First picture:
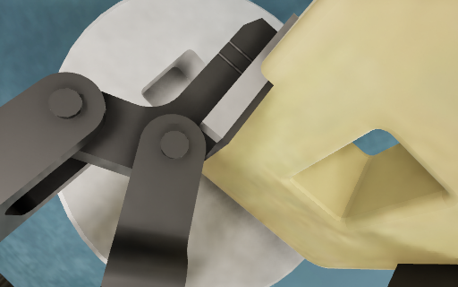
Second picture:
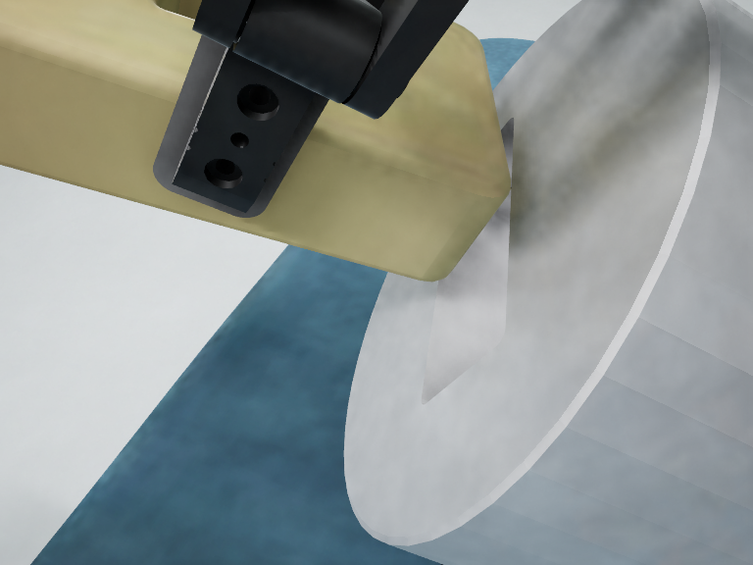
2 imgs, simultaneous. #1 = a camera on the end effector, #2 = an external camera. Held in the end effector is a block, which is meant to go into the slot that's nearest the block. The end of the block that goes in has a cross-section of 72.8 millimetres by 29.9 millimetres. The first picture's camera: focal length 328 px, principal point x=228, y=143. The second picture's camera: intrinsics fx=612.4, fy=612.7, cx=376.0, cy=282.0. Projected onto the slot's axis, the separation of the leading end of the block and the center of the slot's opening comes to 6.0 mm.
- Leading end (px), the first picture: x=265, y=185
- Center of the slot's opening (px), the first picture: x=226, y=134
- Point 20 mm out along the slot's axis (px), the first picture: x=250, y=125
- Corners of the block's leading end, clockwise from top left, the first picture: x=228, y=113, x=332, y=205, x=305, y=261, x=188, y=163
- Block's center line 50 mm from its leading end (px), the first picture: x=350, y=154
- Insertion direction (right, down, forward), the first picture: [-0.45, 0.14, 0.88]
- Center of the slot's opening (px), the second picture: x=471, y=247
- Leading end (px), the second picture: x=471, y=153
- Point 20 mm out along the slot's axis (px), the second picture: x=397, y=209
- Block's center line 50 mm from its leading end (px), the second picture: x=280, y=83
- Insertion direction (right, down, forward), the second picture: [0.88, 0.42, 0.23]
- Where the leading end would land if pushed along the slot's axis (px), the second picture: x=490, y=164
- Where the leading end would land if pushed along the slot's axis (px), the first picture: x=258, y=186

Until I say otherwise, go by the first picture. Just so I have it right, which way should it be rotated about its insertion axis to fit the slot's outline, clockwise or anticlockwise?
Clockwise

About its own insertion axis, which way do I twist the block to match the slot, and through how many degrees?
Clockwise, through 3 degrees.

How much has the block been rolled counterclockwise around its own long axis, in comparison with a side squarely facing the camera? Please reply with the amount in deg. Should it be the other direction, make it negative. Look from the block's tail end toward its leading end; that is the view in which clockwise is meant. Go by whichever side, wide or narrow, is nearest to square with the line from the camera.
33

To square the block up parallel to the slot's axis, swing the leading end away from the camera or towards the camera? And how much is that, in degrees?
Towards, 1 degree

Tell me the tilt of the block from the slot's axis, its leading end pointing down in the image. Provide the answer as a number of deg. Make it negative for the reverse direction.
9

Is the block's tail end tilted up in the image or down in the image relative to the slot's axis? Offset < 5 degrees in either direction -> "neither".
Up

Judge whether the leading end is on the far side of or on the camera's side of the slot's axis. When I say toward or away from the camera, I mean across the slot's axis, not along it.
Far side

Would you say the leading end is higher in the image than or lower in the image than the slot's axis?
Lower

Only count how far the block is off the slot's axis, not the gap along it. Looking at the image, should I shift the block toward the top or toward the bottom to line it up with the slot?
Shift it toward the top of the image.

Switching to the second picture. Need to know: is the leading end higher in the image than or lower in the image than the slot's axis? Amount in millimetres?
Higher, 20 mm

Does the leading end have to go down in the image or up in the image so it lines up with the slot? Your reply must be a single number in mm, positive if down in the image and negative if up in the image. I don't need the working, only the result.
20
